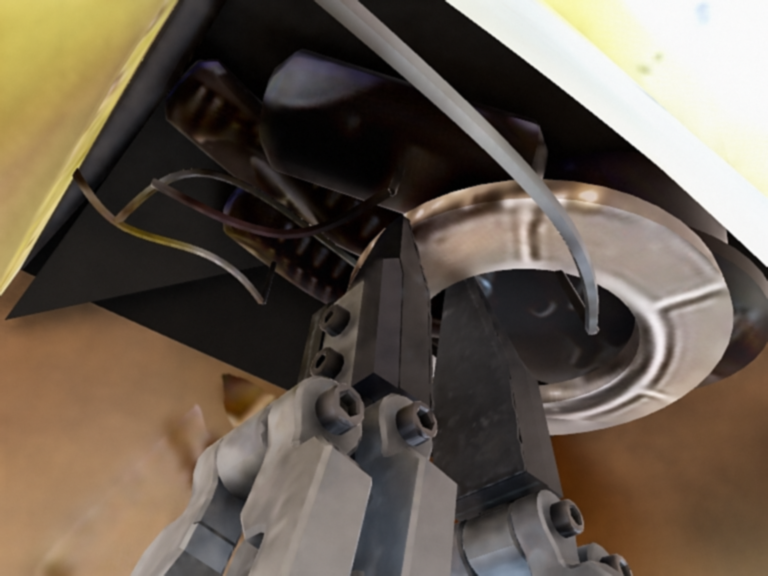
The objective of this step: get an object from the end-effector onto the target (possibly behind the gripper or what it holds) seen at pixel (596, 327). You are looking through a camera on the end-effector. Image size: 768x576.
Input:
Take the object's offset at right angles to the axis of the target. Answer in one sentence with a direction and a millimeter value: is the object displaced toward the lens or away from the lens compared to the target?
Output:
It is displaced 12.9 mm toward the lens.
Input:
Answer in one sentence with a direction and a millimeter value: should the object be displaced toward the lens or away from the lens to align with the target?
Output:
It should be displaced 12.9 mm away from the lens.
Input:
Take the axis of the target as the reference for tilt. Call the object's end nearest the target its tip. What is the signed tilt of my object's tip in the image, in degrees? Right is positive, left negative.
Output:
-9°
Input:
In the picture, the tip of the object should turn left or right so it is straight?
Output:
right
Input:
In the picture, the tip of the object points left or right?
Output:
left
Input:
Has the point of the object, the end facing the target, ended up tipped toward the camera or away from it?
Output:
Away from it
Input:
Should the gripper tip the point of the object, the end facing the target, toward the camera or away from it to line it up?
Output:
Toward the camera
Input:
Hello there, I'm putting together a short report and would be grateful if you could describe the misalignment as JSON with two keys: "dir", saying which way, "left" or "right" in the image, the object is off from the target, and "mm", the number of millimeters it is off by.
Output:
{"dir": "left", "mm": 21.7}
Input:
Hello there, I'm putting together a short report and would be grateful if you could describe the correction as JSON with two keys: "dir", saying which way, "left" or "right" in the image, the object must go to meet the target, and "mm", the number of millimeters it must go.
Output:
{"dir": "right", "mm": 21.7}
